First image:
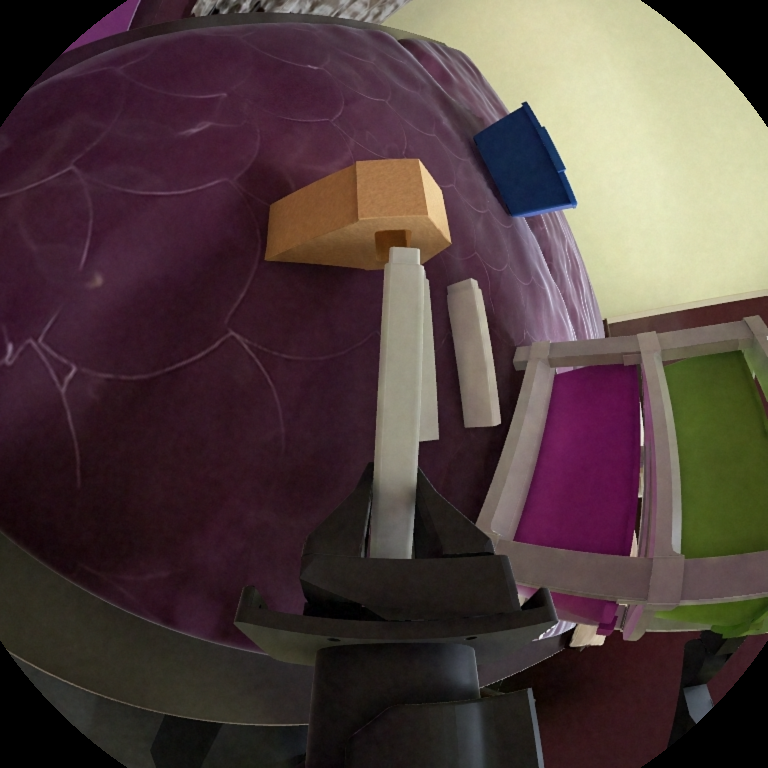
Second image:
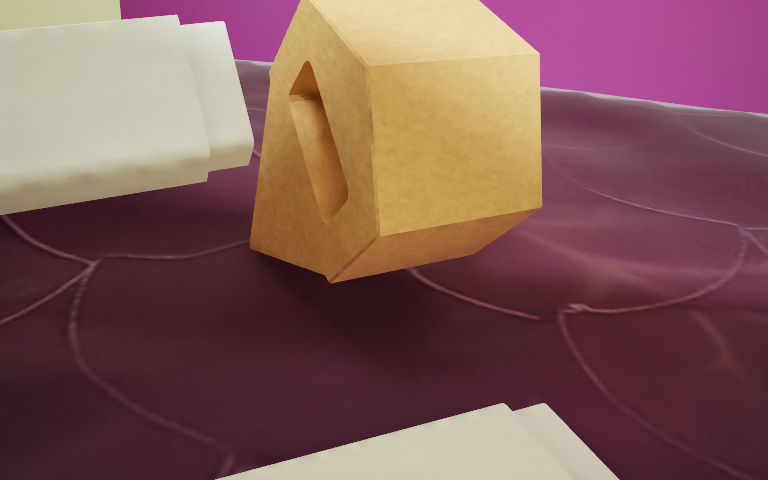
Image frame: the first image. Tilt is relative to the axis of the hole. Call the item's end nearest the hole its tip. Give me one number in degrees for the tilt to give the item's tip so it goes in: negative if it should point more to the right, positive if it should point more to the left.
+7°

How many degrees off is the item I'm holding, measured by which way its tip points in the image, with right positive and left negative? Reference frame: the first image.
7°

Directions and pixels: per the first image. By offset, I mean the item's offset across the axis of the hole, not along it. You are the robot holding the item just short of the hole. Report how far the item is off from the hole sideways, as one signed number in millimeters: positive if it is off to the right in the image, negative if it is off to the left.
+5 mm

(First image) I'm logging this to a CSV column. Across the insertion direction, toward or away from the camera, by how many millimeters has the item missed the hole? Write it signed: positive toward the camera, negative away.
14

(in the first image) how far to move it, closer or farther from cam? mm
farther, 14 mm
